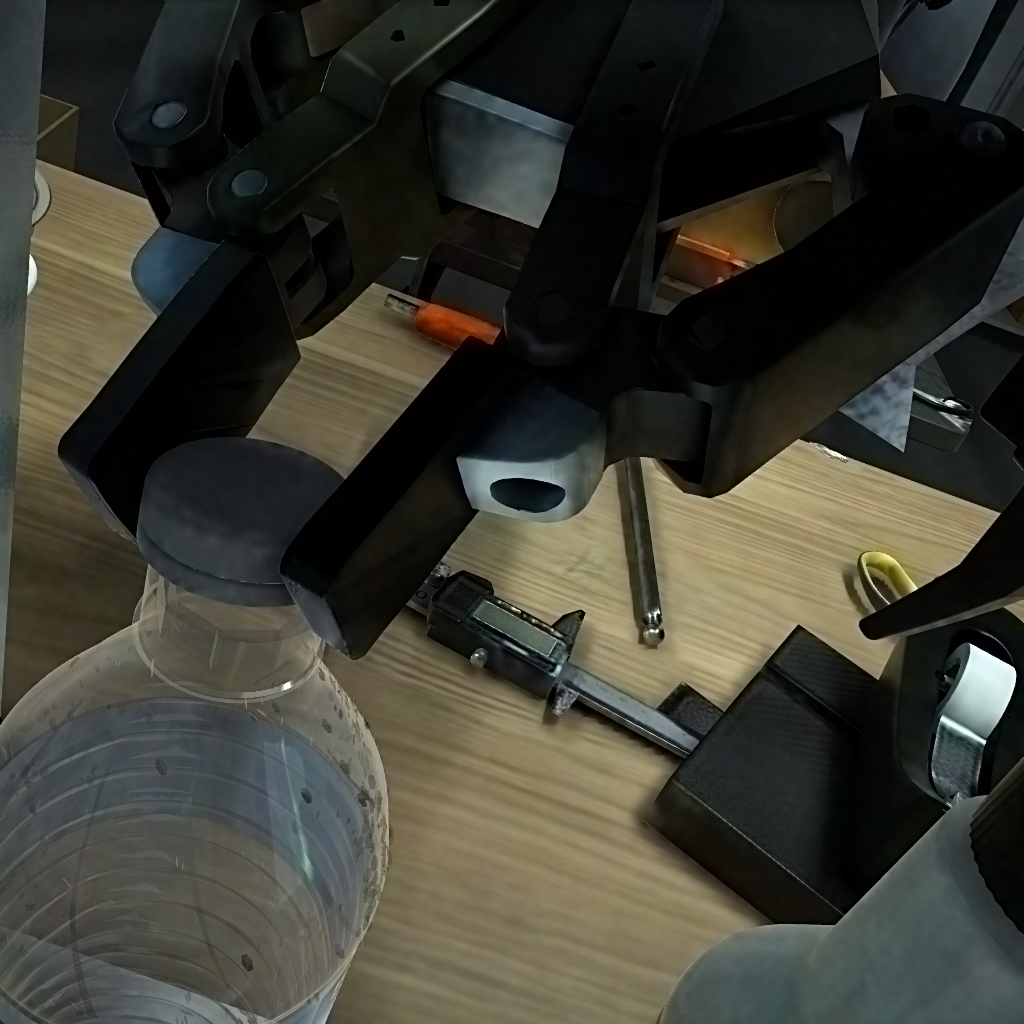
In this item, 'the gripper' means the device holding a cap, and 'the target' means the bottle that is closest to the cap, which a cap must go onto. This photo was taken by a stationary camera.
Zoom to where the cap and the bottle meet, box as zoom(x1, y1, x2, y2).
zoom(110, 410, 410, 710)
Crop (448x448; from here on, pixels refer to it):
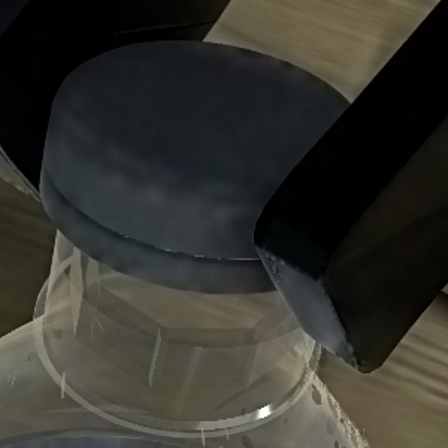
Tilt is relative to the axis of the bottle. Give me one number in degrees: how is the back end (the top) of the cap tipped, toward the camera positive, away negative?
-6.8°
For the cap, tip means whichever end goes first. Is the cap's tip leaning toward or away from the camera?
It's leaning toward the camera.
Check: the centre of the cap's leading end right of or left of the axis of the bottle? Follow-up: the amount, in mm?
1 mm left
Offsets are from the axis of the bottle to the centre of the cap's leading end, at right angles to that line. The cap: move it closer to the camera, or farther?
Farther
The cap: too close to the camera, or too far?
Too close
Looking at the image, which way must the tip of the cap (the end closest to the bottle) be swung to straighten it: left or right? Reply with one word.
left
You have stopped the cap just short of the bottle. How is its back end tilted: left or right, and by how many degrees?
Left, 2.1°
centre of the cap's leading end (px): x=203, y=204
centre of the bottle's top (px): x=197, y=260
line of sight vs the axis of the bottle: 48.7°
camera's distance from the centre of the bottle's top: 14.2 cm
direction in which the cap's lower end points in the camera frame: [-0.27, 0.85, 0.46]
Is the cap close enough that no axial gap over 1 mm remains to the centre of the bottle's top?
no
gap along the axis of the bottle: 7 mm
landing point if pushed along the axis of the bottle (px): x=188, y=269
